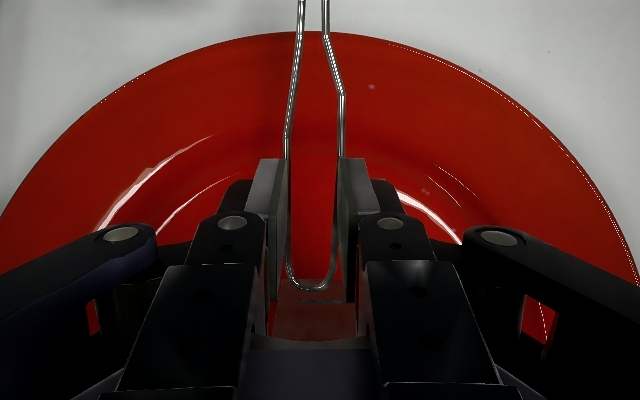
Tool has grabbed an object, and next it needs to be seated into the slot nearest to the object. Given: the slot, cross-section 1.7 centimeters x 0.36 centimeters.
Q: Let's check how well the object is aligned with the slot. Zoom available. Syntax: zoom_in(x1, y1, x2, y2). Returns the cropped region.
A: zoom_in(130, 30, 470, 370)
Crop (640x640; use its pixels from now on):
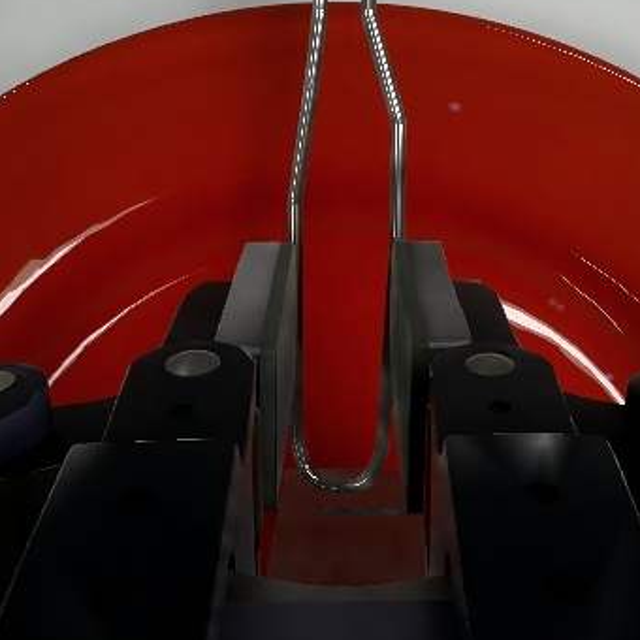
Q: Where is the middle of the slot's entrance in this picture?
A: x=371, y=511
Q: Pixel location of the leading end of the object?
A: x=336, y=492
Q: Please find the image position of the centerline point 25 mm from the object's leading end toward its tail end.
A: x=340, y=336
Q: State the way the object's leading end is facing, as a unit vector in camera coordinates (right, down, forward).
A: [-0.03, 0.96, 0.26]
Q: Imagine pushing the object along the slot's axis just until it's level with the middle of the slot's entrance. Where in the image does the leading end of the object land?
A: x=335, y=525
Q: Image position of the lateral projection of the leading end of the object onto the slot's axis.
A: x=372, y=479
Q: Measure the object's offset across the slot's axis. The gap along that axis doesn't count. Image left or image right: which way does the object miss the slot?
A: Image left
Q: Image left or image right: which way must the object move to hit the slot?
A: Image right
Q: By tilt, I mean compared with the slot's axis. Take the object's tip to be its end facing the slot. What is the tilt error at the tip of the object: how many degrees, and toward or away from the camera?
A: 10° away from the camera
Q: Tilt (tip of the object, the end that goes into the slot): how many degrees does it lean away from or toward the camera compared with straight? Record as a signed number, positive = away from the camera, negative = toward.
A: 10°
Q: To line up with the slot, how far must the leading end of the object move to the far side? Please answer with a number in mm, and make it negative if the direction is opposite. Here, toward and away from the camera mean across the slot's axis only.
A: 8
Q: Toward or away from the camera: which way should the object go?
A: Away from the camera
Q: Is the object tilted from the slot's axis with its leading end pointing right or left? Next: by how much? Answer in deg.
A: 0°
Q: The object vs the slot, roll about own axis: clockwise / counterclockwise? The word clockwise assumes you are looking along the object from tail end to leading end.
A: clockwise
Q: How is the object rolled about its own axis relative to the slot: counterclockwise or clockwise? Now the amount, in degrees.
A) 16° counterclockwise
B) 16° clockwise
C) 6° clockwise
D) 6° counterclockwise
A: B
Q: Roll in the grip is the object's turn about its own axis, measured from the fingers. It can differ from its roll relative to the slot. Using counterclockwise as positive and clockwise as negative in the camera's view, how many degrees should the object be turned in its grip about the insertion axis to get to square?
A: +15°
